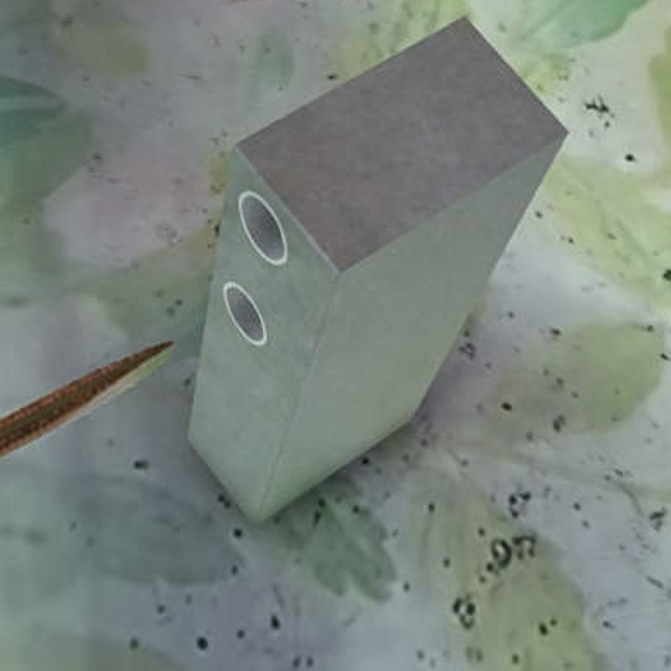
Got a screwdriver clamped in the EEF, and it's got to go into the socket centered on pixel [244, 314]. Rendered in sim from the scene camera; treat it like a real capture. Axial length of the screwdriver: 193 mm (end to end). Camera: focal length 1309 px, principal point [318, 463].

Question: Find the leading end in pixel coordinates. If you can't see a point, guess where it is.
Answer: [170, 349]
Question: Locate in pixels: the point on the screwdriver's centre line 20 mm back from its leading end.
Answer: [53, 410]
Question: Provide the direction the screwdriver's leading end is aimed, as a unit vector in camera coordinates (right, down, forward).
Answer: [0.80, -0.47, 0.38]
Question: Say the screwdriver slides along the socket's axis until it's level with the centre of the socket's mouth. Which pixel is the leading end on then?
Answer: [258, 296]
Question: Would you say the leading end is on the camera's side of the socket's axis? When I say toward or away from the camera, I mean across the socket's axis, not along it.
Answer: yes
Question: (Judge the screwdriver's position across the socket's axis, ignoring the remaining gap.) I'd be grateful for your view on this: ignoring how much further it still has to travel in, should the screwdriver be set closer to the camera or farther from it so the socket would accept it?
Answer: farther
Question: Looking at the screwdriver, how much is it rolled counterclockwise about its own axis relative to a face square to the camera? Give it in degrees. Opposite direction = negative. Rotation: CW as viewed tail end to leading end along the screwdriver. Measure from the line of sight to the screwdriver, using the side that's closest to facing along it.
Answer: 22
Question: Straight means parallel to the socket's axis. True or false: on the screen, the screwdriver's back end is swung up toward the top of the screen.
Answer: True
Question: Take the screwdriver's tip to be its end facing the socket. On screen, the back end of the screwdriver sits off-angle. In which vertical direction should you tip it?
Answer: Down
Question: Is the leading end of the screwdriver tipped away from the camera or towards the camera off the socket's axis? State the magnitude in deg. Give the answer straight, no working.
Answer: away, 3°
